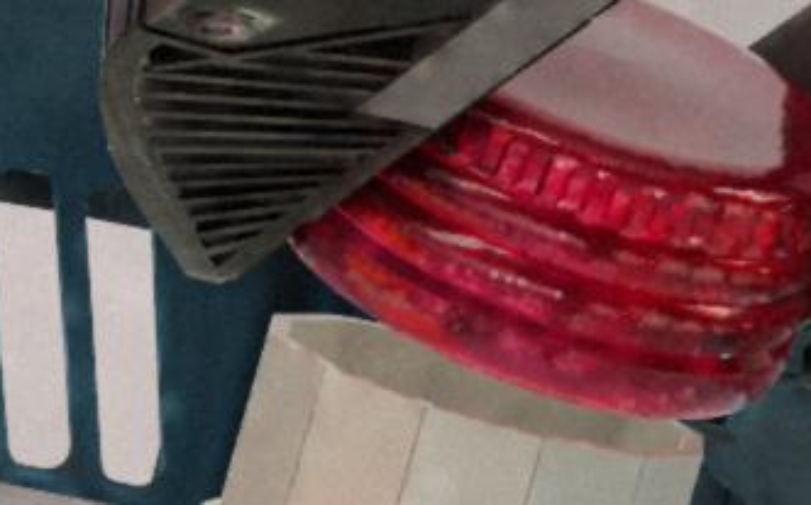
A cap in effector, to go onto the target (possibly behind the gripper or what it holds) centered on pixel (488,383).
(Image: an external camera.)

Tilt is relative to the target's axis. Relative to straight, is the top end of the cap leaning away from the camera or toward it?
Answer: It leans 12 degrees toward the camera.
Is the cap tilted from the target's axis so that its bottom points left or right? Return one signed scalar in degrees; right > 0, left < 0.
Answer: -5
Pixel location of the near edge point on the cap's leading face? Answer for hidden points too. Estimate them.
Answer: (488, 390)
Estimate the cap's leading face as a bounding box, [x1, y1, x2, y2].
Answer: [269, 169, 769, 430]
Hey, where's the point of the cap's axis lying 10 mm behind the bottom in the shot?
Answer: (568, 176)
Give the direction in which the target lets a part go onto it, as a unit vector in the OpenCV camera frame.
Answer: [-0.28, 0.94, 0.17]
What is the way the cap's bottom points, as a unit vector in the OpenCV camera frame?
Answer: [-0.35, 0.86, 0.37]
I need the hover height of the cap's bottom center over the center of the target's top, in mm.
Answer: 6.6
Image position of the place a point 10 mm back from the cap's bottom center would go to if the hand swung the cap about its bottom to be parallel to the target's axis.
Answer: (558, 166)
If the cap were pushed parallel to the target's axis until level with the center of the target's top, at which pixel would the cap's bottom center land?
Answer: (495, 385)
